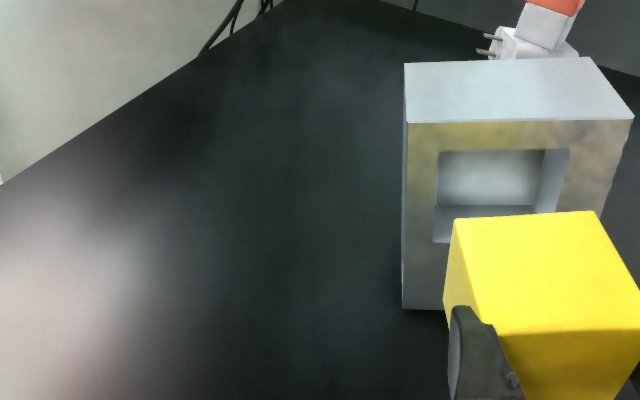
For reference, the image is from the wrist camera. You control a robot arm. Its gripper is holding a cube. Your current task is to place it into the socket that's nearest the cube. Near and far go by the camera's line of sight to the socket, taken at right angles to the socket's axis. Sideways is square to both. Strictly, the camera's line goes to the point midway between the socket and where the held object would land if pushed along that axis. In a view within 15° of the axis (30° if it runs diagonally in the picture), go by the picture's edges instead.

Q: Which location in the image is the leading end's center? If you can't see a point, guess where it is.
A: (511, 257)
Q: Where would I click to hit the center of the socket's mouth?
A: (495, 199)
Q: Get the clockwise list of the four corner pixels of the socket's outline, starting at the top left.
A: (437, 149), (572, 148), (547, 244), (431, 242)
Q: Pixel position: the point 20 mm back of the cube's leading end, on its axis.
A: (534, 320)
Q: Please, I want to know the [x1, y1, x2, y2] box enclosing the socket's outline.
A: [431, 148, 572, 244]
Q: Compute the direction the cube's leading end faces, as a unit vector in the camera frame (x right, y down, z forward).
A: [0.00, -0.68, 0.73]
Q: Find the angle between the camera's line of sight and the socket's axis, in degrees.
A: 39°
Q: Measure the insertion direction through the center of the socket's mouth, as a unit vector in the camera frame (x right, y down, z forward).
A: [0.11, -0.62, 0.78]
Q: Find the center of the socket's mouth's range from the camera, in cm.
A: 16.6 cm
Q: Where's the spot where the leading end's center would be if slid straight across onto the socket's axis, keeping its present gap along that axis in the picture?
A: (510, 258)
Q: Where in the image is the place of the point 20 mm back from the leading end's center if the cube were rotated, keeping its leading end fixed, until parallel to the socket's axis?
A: (526, 316)
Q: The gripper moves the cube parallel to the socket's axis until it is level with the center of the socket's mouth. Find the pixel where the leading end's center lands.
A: (496, 199)
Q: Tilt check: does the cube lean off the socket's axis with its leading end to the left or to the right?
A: Left
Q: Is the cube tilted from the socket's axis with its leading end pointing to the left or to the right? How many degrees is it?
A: Left, 4°
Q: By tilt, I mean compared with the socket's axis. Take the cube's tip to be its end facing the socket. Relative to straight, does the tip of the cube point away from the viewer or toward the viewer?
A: toward
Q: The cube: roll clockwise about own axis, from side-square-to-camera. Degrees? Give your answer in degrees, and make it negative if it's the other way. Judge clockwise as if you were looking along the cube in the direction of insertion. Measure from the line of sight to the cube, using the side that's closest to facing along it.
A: 22
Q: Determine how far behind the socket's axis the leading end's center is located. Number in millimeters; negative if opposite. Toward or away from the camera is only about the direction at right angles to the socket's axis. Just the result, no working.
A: 0.0
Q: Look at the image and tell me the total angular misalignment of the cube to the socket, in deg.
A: 8°
